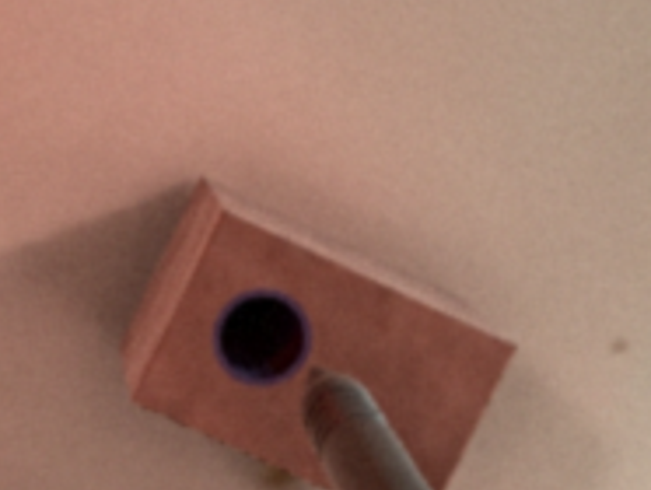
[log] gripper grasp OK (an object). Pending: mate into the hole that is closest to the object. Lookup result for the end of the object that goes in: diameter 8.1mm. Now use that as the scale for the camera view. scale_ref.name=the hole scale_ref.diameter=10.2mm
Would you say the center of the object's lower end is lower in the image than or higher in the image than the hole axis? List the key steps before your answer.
Leading end at (312, 368), hole at (262, 337)
Gap along the axis ≈ 7.6 mm
Pushed straight in, it lands at (303, 355)
Its miss has a component of 17.6 px toward the bottom of the picture
Scale that way ≈ 8.07 px/mm
Offset = 17.6 / 8.07 = 2.2 mm
=> Lower
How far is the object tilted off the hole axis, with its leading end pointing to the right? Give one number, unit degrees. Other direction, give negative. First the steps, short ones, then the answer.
Leading end at (312, 368)
30 mm back along its center line: (357, 449)
If it were straight, that would be at (351, 430)
The difference has a component of 6.7 px to the right
At about 9.55 px/mm, that's 6.7 / 9.55 = 0.7 mm
Its rear end leans asin(0.7 / 30) = 1° that way, so its leading end points to the left
=> -1
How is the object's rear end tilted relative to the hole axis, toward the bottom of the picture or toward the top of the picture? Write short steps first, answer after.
Leading end at (312, 368)
30 mm back along its center line: (357, 449)
If it were straight, that would be at (351, 430)
The difference has a component of 19.9 px toward the bottom of the picture
At about 9.36 px/mm, that's 19.9 / 9.36 = 2.1 mm
Its rear end leans asin(2.1 / 30) = 4° that way, so its leading end points toward the top of the picture
=> Down
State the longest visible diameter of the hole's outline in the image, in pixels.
84 px
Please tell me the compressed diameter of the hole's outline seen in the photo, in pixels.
82 px
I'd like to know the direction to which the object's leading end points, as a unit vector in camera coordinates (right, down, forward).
[-0.06, -0.22, 0.97]
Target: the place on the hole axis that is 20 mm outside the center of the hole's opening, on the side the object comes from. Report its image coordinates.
(282, 373)
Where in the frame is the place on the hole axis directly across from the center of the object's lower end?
(269, 350)
